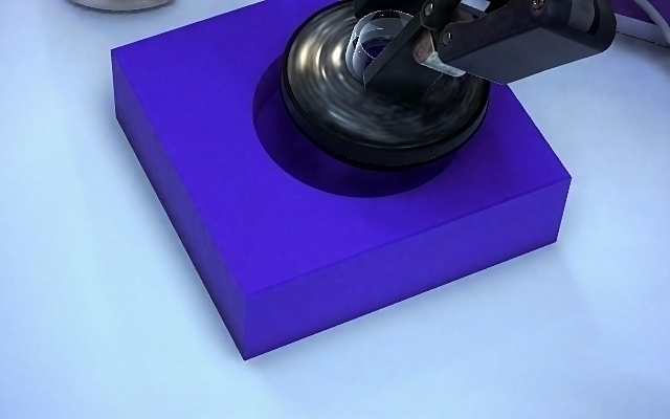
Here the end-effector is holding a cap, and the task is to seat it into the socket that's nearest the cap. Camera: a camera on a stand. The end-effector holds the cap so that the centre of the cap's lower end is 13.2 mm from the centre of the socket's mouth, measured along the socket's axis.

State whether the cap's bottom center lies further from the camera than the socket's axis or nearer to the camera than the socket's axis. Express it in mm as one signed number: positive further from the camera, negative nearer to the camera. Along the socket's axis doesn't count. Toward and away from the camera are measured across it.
-3.8
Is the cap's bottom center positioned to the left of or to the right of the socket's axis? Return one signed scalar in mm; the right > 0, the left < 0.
7.9
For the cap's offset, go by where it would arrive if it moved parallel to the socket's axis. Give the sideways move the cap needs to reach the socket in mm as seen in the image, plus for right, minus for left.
-7.9 mm
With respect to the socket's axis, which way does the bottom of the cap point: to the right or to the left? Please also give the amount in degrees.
left, 1 degree
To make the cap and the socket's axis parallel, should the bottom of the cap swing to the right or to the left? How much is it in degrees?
right, 1 degree
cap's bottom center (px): (382,98)
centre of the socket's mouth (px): (360,111)
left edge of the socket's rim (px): (252,100)
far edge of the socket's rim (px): (368,31)
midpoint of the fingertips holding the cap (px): (382,55)
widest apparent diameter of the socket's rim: 217 px
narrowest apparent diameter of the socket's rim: 166 px
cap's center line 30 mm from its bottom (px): (390,44)
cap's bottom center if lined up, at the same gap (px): (362,88)
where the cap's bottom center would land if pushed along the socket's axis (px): (380,120)
